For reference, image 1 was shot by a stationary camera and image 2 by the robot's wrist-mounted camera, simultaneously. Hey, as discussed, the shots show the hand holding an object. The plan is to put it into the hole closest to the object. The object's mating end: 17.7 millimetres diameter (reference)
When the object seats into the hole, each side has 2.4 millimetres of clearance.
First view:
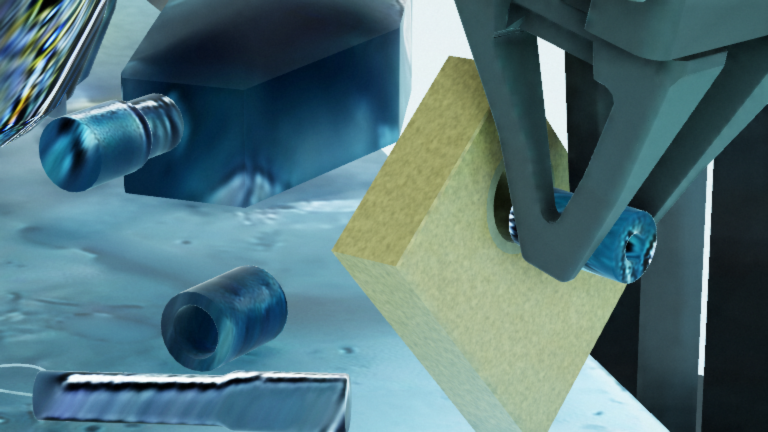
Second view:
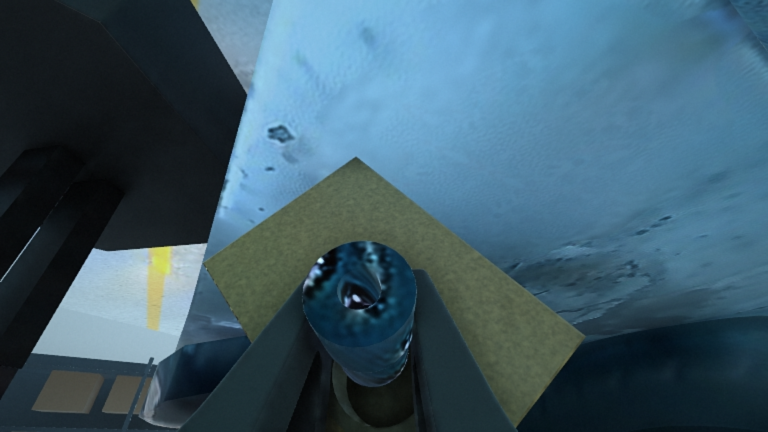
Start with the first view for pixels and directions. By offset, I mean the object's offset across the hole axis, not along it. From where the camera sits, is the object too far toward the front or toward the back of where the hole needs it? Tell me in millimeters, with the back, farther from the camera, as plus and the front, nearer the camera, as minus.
+2.8 mm

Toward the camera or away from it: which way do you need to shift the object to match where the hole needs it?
Toward

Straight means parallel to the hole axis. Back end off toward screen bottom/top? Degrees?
Toward screen bottom, 4.5°

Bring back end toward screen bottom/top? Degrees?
Toward screen top, 4.5°

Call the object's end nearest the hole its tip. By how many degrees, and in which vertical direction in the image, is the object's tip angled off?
4.5° up

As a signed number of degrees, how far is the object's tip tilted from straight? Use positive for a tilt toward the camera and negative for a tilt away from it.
-1.9°

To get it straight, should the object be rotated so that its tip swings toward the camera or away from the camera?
Toward the camera

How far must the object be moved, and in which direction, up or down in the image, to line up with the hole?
3.5 mm up
